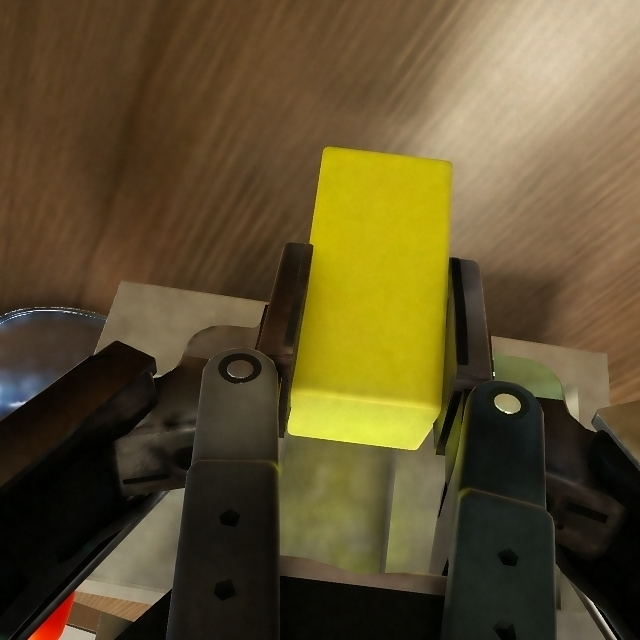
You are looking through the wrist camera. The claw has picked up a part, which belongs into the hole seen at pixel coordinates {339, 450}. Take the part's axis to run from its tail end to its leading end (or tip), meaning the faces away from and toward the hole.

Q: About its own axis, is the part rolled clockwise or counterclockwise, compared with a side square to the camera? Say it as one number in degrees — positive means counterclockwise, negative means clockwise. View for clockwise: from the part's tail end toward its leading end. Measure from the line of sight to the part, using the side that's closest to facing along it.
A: 6

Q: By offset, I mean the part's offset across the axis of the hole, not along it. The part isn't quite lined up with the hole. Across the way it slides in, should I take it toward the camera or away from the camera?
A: toward

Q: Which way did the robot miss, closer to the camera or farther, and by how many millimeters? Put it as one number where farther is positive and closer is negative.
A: +22.2 mm

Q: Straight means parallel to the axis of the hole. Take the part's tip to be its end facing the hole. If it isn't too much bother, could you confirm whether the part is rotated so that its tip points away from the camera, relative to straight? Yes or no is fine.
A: Yes

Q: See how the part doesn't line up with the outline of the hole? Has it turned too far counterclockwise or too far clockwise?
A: counterclockwise

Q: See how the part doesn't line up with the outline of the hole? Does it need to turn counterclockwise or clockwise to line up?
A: clockwise
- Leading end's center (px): [363, 325]
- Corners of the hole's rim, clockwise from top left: [302, 342], [407, 359], [384, 579], [260, 558]
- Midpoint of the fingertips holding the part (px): [373, 289]
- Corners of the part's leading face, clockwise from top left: [317, 218], [429, 231], [417, 451], [286, 435]
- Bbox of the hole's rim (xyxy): [260, 342, 407, 579]
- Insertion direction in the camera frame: [-0.03, 0.50, 0.87]
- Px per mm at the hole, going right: 3.8
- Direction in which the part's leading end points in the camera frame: [-0.04, 0.44, 0.90]
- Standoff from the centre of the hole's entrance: 29.4 mm
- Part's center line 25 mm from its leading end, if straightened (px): [373, 267]
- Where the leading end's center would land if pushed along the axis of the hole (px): [355, 376]
